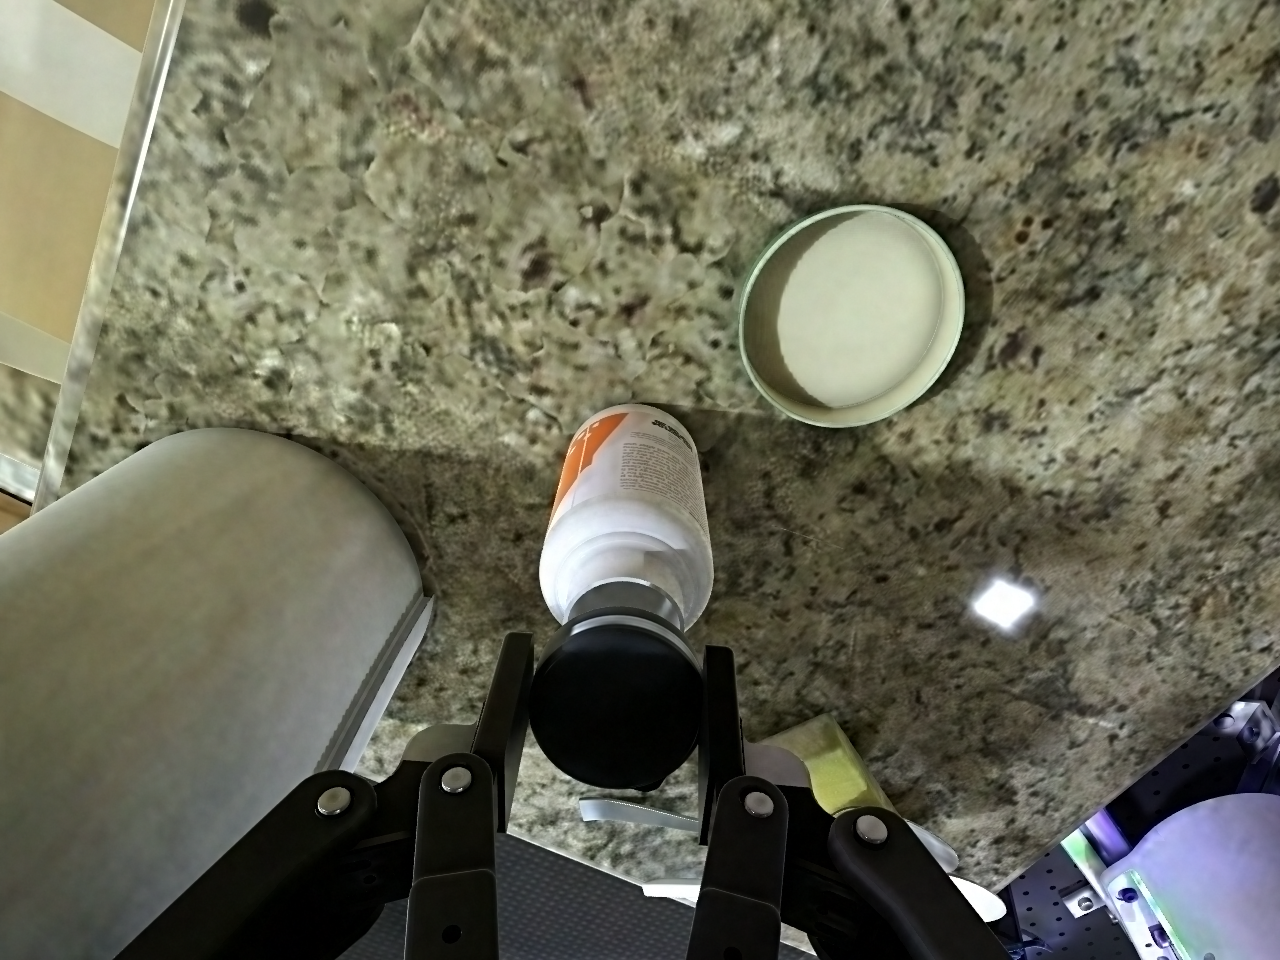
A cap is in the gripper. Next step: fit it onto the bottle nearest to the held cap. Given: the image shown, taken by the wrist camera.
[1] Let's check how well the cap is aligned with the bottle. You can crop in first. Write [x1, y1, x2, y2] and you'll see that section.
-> [430, 490, 720, 780]
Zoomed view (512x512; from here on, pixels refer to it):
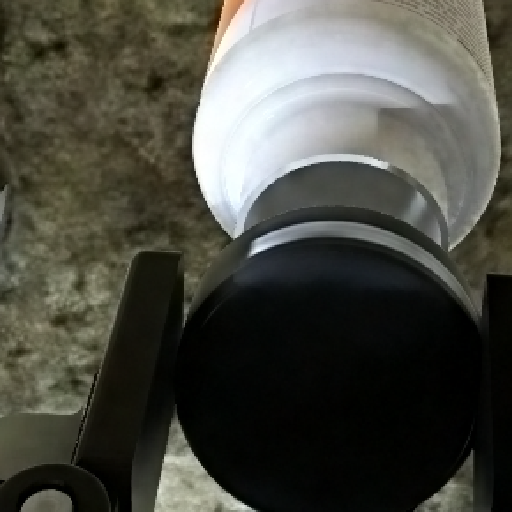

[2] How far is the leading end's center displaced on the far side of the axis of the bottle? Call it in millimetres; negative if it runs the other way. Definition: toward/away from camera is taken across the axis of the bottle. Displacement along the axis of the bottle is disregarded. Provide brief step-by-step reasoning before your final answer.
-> Leading end at [334, 340], bottle at [341, 244]
Gap along the axis ≈ 16.4 mm
Pushed straight on, it lands at [338, 264]
Its miss has a component of 19.9 px away from the camera
Scale that way ≈ 5.49 px/mm
Offset = 19.9 / 5.49 = 3.6 mm
So: 3.6

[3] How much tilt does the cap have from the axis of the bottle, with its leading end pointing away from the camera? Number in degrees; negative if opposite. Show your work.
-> If it were straight, the cap would be seen about 41° from end-on
It's seen about 29° from end-on
Its back end leans 41 - 29 = 12° towards the camera, so its leading end points away from the camera
So: 12
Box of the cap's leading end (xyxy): [187, 203, 481, 469]
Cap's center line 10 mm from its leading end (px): [331, 379]
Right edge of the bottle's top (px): [450, 250]
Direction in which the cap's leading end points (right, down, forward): [0.01, -0.24, 0.97]
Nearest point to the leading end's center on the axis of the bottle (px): [337, 319]
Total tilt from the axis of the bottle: 12 deg
